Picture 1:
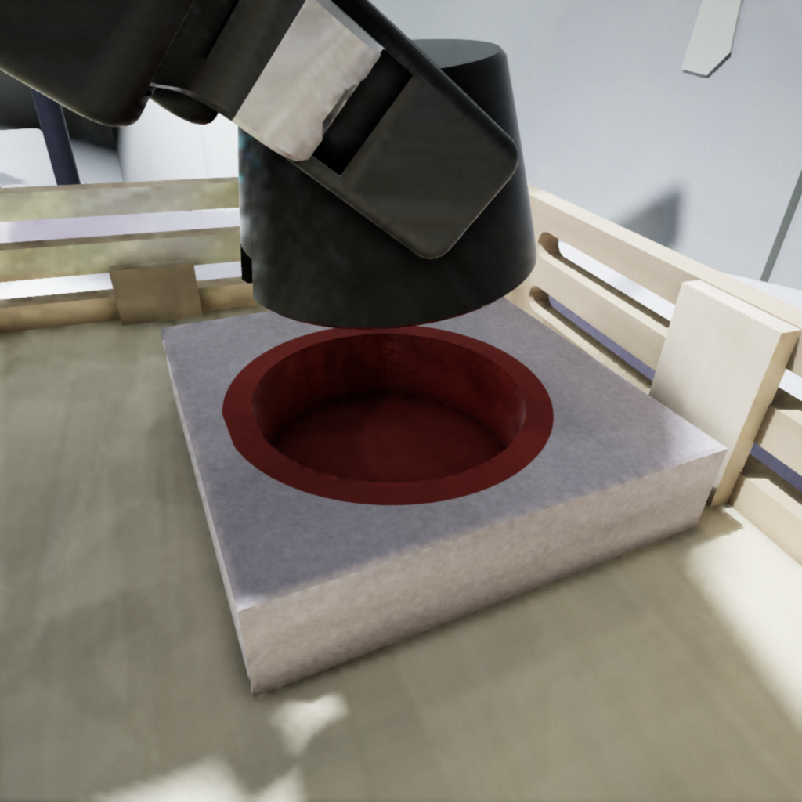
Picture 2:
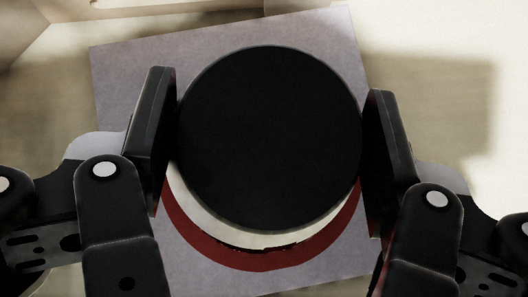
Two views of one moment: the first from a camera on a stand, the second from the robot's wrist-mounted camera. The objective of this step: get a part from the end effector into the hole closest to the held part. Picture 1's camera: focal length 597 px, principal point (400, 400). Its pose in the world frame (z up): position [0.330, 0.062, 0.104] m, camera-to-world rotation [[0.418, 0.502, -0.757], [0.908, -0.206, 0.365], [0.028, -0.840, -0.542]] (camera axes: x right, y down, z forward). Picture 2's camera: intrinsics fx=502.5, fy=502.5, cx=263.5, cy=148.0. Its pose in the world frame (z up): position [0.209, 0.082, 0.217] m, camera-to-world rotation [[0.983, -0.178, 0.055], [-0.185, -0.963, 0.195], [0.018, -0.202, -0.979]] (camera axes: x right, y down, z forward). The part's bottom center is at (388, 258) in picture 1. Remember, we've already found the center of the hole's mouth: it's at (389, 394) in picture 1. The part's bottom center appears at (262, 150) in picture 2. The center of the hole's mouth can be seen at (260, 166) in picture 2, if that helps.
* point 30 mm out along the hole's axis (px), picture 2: (261, 151)
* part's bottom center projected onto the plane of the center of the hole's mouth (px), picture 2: (260, 168)
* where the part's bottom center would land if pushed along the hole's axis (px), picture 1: (386, 394)
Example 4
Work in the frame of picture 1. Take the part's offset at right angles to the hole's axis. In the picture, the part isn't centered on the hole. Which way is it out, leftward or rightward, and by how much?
Leftward, 1 mm
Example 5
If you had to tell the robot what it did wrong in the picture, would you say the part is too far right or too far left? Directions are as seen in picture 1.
I'd say it's too far left.
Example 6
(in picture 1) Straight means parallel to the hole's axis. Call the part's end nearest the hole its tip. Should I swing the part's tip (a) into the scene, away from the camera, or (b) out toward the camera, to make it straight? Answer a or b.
b
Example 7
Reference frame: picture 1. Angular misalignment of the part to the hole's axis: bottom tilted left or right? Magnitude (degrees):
right, 6°
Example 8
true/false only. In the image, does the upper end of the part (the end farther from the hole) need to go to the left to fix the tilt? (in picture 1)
false
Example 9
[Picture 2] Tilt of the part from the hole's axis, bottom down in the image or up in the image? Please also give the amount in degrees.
up, 6°
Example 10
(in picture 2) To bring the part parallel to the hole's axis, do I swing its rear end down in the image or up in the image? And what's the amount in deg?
up, 6°
